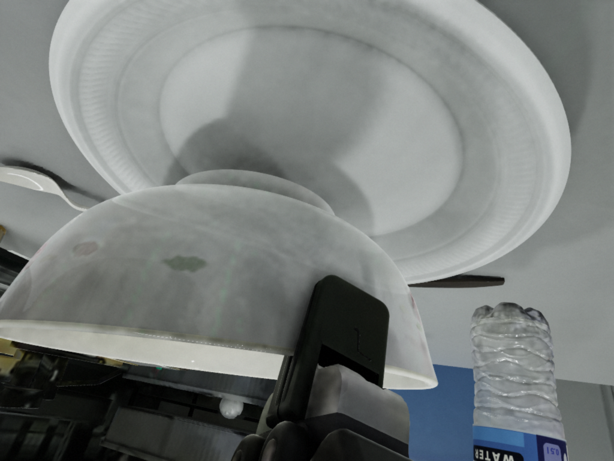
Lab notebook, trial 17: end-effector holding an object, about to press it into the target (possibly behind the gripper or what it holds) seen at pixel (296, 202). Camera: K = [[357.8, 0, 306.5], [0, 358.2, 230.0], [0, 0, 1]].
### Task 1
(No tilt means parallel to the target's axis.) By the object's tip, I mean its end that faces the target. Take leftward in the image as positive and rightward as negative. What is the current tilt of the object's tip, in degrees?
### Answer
5°

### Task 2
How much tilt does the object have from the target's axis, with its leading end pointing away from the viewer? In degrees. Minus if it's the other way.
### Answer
-2

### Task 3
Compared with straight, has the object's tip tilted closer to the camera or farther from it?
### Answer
Closer to the camera.
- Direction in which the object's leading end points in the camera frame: [0.10, -0.90, 0.42]
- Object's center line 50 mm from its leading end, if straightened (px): (227, 306)
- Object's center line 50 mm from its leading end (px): (237, 309)
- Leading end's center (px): (254, 216)
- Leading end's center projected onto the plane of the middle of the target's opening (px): (257, 207)
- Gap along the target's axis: 5.5 mm

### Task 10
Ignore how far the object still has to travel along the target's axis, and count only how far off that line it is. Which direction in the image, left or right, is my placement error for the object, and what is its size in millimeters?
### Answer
Left, 18.8 mm

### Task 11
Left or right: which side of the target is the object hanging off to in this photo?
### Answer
left

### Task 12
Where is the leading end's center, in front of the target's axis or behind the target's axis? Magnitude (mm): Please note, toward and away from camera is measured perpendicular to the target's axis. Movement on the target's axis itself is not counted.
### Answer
Behind, 16.4 mm
